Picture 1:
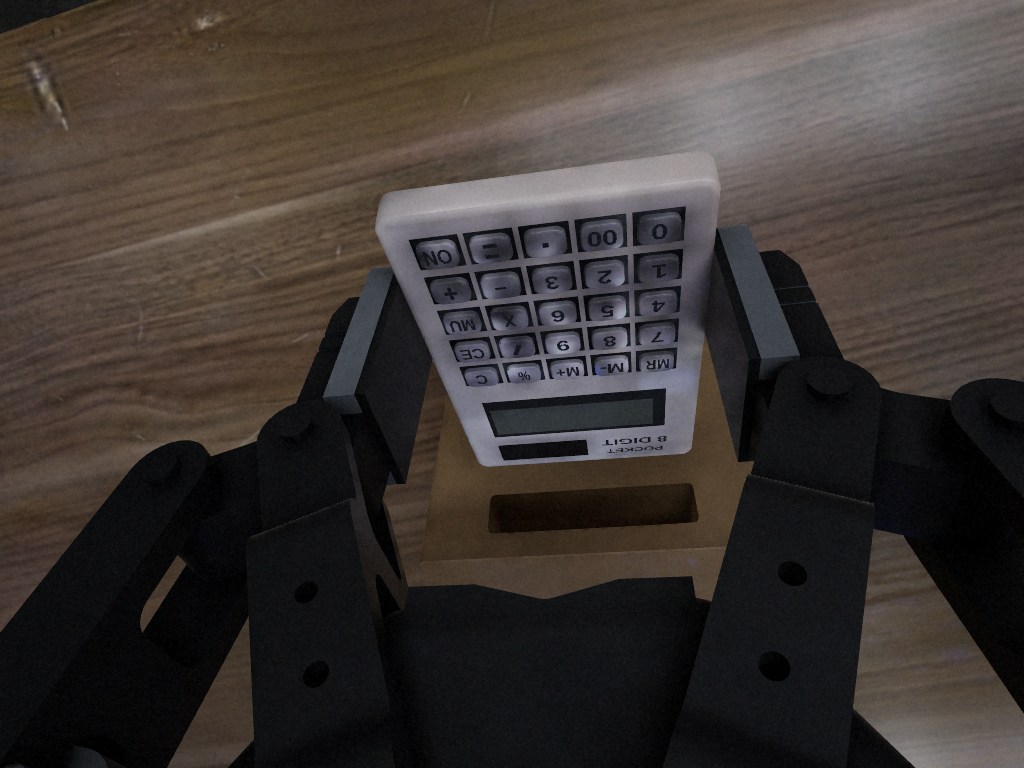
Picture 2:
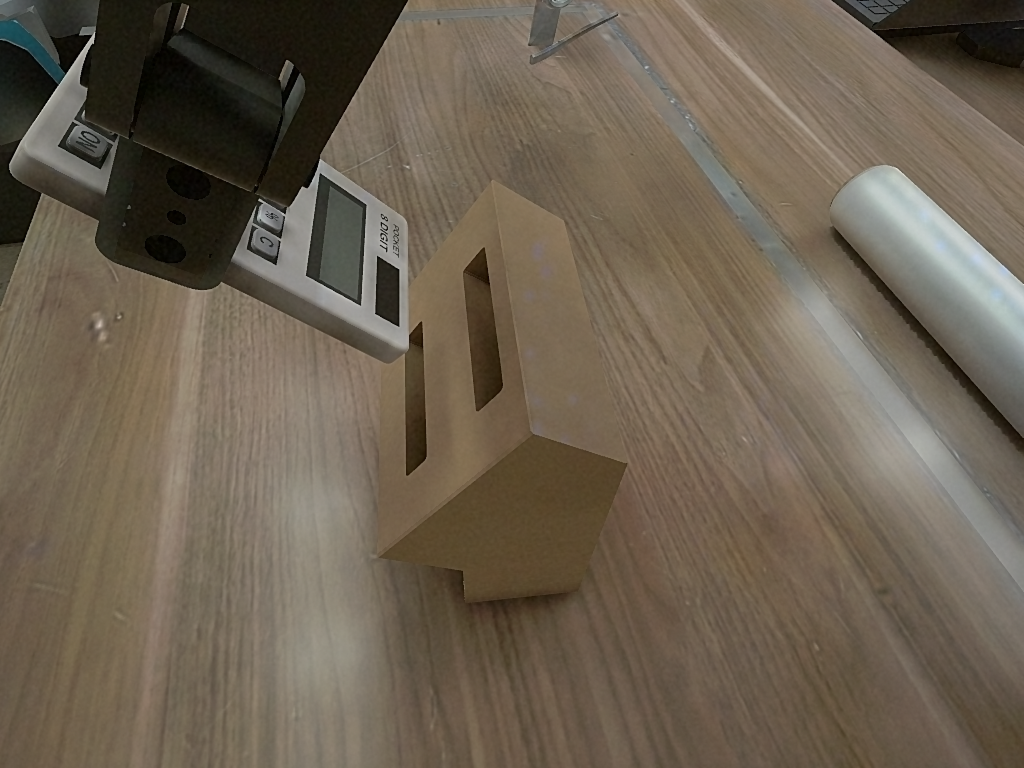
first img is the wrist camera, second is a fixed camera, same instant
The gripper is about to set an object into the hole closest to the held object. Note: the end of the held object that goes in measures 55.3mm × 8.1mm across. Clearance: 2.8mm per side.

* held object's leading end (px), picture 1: (582, 448)
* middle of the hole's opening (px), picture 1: (590, 508)
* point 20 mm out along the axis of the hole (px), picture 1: (584, 466)
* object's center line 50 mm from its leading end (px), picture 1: (562, 330)
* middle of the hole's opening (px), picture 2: (480, 323)
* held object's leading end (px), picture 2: (401, 288)
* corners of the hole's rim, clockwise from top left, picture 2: (484, 244), (503, 388), (476, 413), (462, 271)
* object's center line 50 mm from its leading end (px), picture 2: (234, 185)
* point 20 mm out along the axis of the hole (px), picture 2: (425, 299)
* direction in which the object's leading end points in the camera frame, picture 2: [0.67, 0.39, 0.63]
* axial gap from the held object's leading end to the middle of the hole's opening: 28.1 mm
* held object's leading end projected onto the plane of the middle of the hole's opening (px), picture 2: (481, 321)
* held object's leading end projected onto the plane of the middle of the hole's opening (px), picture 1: (591, 509)
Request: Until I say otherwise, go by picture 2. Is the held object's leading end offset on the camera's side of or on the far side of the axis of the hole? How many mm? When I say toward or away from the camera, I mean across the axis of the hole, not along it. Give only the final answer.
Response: 0.0 mm
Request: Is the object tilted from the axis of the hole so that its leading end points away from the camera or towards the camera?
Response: away
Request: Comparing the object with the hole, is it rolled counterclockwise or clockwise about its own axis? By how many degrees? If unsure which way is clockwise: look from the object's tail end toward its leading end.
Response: 0°
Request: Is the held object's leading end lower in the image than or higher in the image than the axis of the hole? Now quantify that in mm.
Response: higher, 0.5 mm
